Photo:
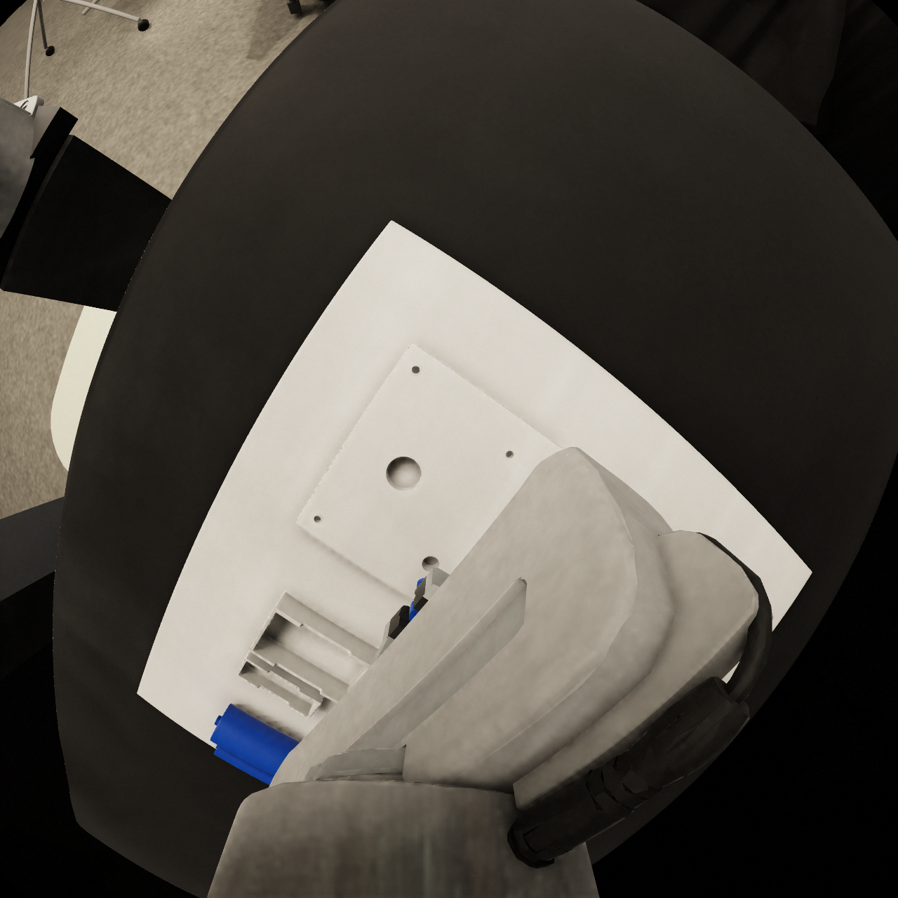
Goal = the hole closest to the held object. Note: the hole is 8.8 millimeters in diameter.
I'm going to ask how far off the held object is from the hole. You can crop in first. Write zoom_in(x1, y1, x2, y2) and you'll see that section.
zoom_in(380, 530, 480, 630)
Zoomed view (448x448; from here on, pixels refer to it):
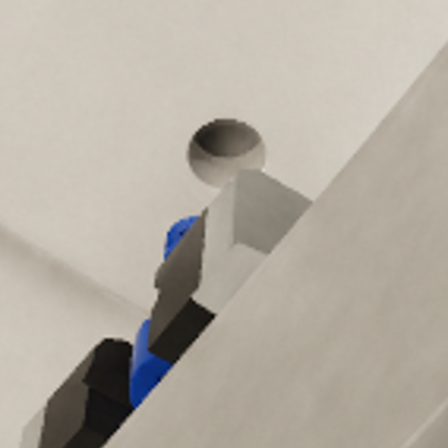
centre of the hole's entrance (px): [226, 155]
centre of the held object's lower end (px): [201, 244]
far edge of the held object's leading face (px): [200, 274]
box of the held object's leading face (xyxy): [165, 214, 237, 273]
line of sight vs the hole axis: 24°
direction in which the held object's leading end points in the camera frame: [-0.02, -0.26, 0.97]
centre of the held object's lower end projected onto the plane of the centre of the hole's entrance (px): [203, 209]
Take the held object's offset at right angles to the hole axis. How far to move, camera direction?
7.1 mm toward the camera.
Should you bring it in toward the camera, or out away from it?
In toward the camera
